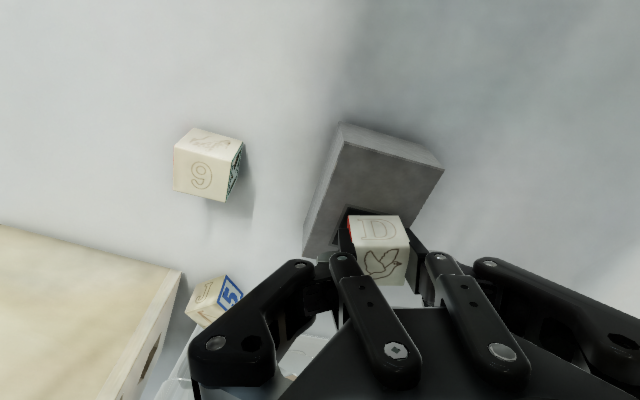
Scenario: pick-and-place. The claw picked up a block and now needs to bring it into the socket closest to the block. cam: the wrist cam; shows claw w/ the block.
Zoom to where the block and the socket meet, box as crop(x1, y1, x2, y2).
crop(300, 190, 450, 340)
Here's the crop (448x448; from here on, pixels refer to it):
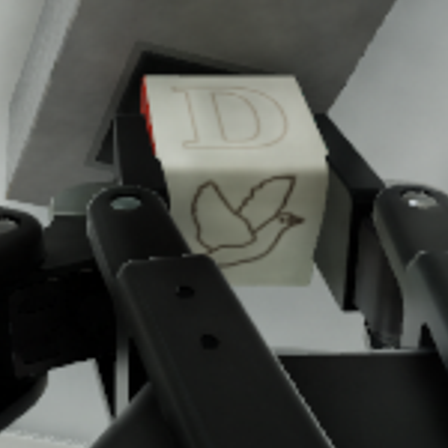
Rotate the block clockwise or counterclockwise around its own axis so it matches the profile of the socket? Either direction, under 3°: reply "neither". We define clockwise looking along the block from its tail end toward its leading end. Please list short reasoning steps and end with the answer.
Across its leading end, its midline runs from (138, 131) to (284, 131)
Matched to the socket, that would run from (143, 114) to (278, 148)
So it's rolled about 17° counterclockwise
So: Clockwise
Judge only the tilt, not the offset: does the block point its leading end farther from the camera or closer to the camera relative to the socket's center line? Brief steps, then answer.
Leading end at (211, 131)
20 mm back along its center line: (228, 195)
If it were straight, that would be at (229, 200)
The difference has a component of 4.8 px closer to the camera
At about 3.75 px/mm, that's 4.8 / 3.75 = 1.3 mm
Its tail end leans asin(1.3 / 20) = 4° that way, so its leading end points farther from the camera
So: Farther
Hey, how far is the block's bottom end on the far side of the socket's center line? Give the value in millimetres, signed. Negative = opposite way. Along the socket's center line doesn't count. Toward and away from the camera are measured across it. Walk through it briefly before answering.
Leading end at (211, 131), socket at (187, 124)
Gap along the axis ≈ 1.7 mm
Pushed straight in, it lands at (210, 126)
Its miss has a component of 7.3 px farther from the camera
Scale that way ≈ 3.59 px/mm
Offset = 7.3 / 3.59 = 2.0 mm
So: 2.0
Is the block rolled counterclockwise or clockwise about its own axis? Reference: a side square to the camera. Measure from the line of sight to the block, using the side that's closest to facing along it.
Clockwise
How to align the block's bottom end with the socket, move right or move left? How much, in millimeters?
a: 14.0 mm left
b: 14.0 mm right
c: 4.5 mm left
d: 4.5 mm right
c
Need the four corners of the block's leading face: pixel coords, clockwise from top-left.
(142, 72), (294, 72), (275, 186), (135, 186)
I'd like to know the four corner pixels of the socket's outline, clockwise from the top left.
(142, 49), (286, 84), (227, 189), (94, 161)
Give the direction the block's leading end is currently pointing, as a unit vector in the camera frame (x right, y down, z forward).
[0.00, -0.50, 0.87]
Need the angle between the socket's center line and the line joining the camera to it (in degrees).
41°
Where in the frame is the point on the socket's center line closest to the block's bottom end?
(189, 129)
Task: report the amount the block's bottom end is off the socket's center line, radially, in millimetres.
4.9 mm
